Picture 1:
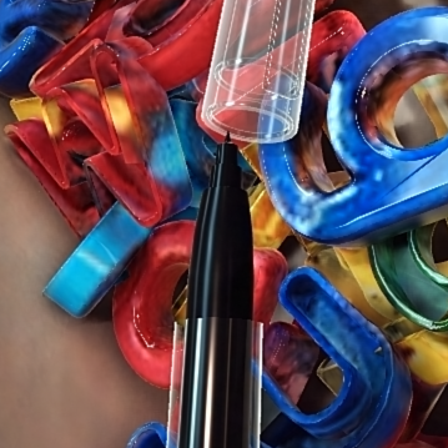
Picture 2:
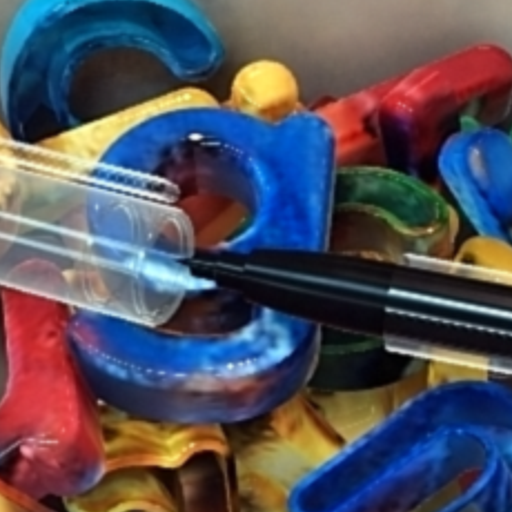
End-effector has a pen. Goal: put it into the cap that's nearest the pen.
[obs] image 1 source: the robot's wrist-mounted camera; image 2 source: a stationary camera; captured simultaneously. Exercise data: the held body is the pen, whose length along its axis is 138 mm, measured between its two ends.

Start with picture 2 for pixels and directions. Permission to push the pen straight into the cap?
No. Swing the pen's rear end 3.7° down in the image and 6.0° towards the camera, pivoting on its leading end. Move the pen 2 mm away from the camera. Then push it straight in.
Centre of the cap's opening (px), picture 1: [249, 125]
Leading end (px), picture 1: [228, 128]
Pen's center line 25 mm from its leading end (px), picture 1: [216, 383]
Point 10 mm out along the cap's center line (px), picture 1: [234, 216]
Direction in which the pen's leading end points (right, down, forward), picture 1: [0.00, -0.93, 0.37]
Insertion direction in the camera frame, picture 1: [0.13, -0.93, 0.36]
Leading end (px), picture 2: [172, 259]
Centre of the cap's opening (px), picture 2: [167, 268]
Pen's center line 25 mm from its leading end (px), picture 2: [458, 313]
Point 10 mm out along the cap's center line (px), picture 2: [273, 295]
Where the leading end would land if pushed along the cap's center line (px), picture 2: [157, 255]
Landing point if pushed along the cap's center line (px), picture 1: [230, 116]
